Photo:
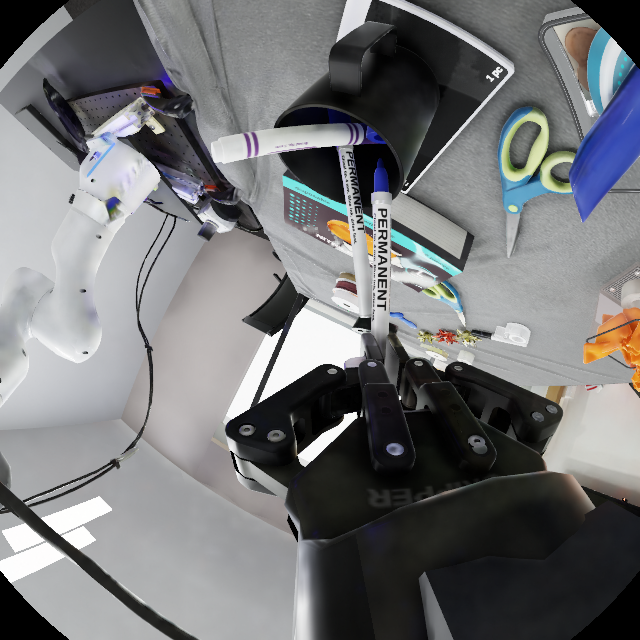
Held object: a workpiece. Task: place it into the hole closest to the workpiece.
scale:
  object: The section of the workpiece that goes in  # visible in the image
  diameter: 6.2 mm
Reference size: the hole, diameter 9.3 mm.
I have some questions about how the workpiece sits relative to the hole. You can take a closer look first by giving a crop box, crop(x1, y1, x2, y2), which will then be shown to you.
crop(340, 120, 440, 220)
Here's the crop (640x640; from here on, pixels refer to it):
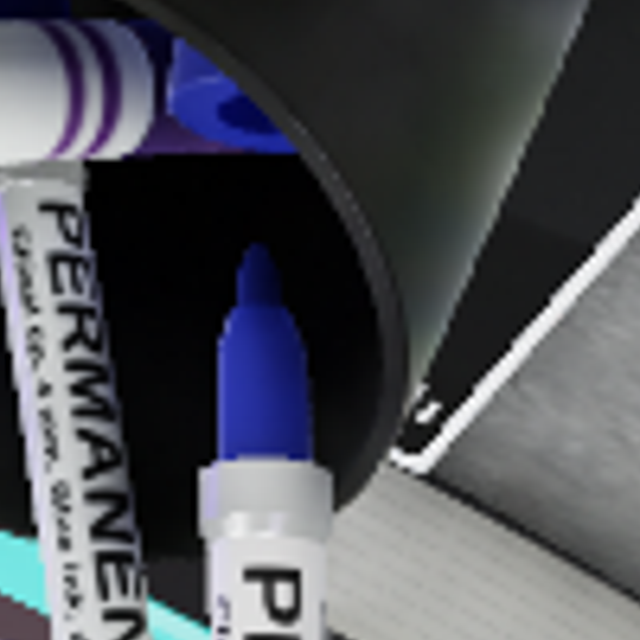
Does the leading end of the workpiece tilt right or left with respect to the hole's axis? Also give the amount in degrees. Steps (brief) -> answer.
Leading end at [257, 246]
30 mm back along its center line: [266, 549]
If it were straight, that would be at [233, 549]
The difference has a component of 32.2 px right
At about 11.05 px/mm, that's 32.2 / 11.05 = 2.9 mm
Its tail end leans asin(2.9 / 30) = 6° that way, so its leading end points left
So: left, 6°
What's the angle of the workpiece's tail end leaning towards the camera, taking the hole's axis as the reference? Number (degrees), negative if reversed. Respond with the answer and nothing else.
2
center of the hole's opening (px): [268, 116]
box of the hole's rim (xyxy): [218, 96, 317, 135]
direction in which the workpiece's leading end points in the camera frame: [0.00, -0.98, -0.19]
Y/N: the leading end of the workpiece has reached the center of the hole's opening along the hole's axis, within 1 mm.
no
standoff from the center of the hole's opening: 15.1 mm
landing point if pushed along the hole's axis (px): [265, 106]
